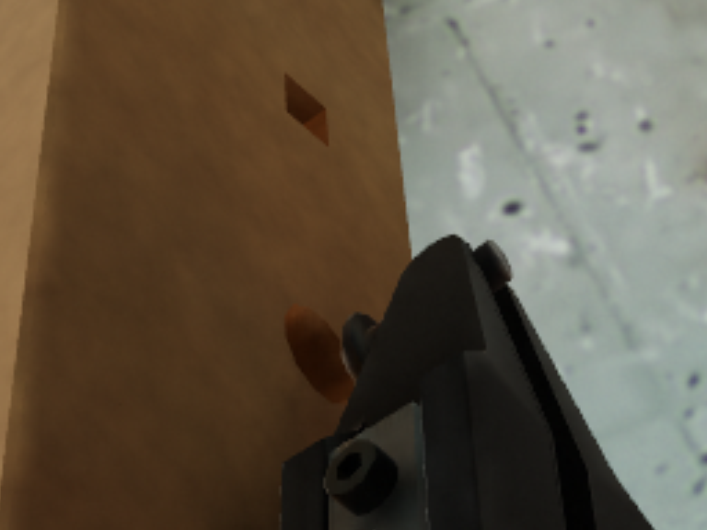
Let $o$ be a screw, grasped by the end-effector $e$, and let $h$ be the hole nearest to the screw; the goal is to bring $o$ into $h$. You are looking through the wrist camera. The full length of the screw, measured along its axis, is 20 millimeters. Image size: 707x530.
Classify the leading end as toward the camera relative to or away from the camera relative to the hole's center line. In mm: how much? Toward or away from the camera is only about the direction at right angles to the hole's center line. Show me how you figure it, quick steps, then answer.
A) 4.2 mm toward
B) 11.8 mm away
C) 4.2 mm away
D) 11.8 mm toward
Leading end at (358, 365), hole at (320, 354)
Gap along the axis ≈ 5.1 mm
Pushed straight in, it lands at (321, 389)
Its miss has a component of 18.0 px toward the camera
Scale that way ≈ 4.32 px/mm
Offset = 18.0 / 4.32 = 4.2 mm
Final answer: A
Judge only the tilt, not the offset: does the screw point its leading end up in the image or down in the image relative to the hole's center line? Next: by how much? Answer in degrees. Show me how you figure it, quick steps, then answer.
Leading end at (358, 365)
10 mm back along its center line: (432, 317)
If it were straight, that would be at (432, 316)
The difference has a component of 0.4 px down in the image
At about 9.84 px/mm, that's 0.4 / 9.84 = 0.0 mm
Its back end leans asin(0.0 / 10) = 0° that way
Final answer: 0°
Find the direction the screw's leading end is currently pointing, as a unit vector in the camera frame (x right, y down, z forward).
[-0.78, 0.53, 0.33]
